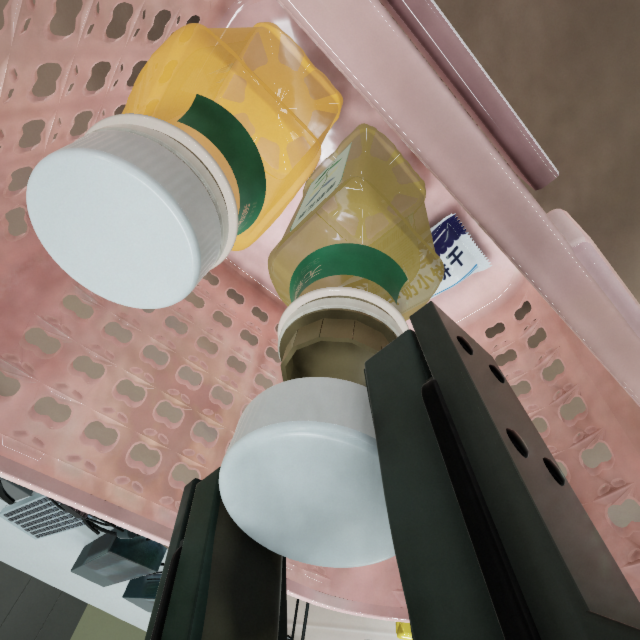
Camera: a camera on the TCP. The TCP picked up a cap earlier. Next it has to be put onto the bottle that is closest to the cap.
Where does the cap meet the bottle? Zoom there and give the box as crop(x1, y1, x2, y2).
crop(140, 210, 520, 590)
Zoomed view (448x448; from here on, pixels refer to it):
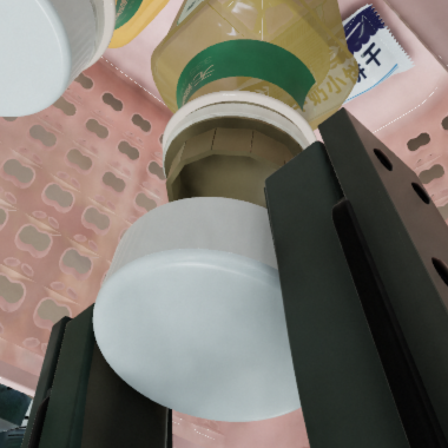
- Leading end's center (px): (220, 285)
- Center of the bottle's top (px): (232, 201)
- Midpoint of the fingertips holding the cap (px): (209, 252)
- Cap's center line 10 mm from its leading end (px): (212, 334)
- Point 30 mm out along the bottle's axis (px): (216, 322)
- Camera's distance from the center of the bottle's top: 10.5 cm
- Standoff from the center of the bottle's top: 28 mm
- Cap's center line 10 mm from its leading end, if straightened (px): (212, 342)
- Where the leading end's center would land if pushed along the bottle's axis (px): (236, 173)
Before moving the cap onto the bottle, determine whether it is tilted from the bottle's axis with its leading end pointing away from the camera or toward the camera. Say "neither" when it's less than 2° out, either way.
Away
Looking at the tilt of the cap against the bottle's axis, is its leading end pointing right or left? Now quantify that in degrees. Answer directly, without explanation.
Right, 1.4°
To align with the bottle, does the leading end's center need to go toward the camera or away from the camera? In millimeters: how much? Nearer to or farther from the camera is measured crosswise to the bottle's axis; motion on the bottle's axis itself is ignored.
Away, 9 mm
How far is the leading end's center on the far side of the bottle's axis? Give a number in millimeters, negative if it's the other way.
-9
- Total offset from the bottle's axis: 9 mm
